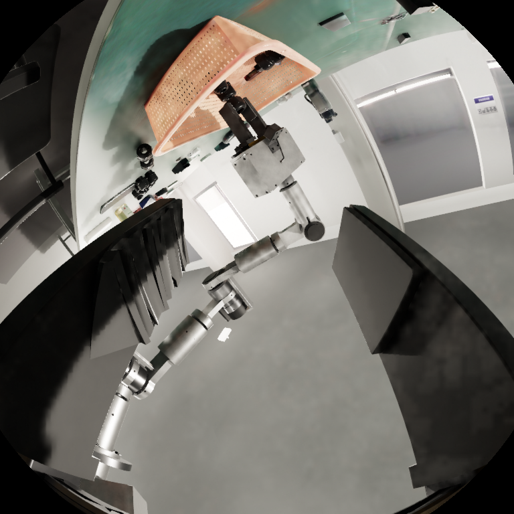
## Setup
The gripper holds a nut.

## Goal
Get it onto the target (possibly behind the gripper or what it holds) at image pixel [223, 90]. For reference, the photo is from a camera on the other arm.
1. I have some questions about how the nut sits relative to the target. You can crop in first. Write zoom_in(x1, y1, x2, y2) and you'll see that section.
zoom_in(180, 40, 280, 140)
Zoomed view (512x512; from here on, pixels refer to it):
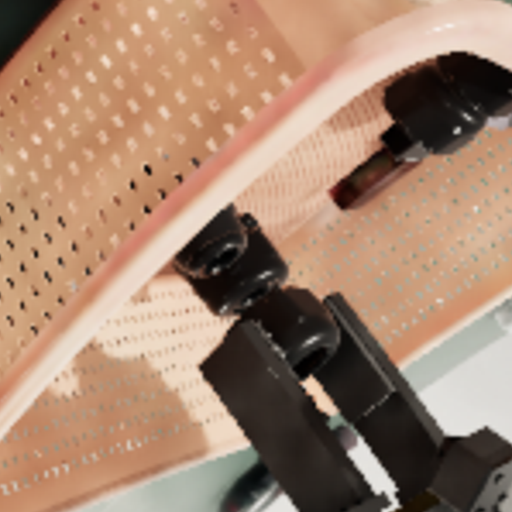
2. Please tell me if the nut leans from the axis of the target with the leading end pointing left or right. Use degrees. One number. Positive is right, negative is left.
-7
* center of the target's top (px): [222, 260]
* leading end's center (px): [259, 320]
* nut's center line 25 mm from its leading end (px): [303, 364]
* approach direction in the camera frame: [-0.55, -0.74, -0.40]
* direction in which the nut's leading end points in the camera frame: [-0.64, -0.72, -0.27]
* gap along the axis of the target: 28.1 mm
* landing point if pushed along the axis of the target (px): [217, 266]
